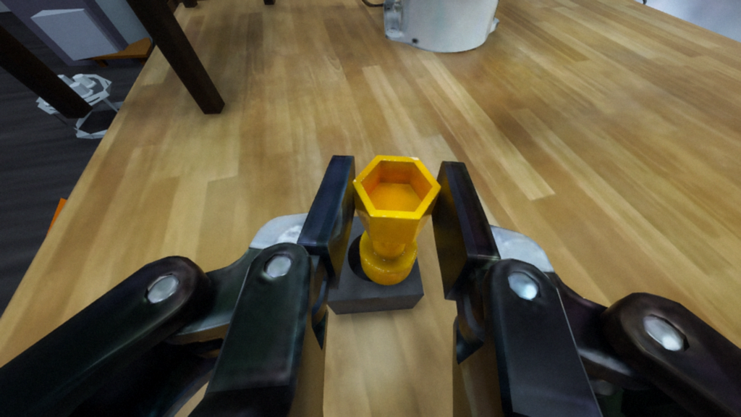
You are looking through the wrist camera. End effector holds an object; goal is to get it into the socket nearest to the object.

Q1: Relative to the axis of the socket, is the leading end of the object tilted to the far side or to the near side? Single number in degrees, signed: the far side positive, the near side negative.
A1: 0
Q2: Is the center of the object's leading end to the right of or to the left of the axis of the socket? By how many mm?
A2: Right, 7 mm
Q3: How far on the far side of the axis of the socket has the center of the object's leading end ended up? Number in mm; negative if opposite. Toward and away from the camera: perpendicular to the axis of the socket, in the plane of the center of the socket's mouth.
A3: -2
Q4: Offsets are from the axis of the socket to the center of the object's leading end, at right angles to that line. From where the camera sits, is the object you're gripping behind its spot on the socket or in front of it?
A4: In front
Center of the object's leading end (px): (386, 259)
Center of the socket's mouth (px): (374, 255)
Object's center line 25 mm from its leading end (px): (389, 240)
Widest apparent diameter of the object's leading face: 52 px
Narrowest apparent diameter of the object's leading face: 49 px
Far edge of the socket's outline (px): (376, 231)
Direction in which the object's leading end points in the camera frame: [0.01, 0.55, 0.84]
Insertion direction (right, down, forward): [0.01, 0.54, 0.84]
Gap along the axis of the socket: 0 mm
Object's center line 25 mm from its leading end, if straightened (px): (389, 240)
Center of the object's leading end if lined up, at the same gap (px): (374, 254)
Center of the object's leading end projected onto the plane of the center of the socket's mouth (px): (386, 259)
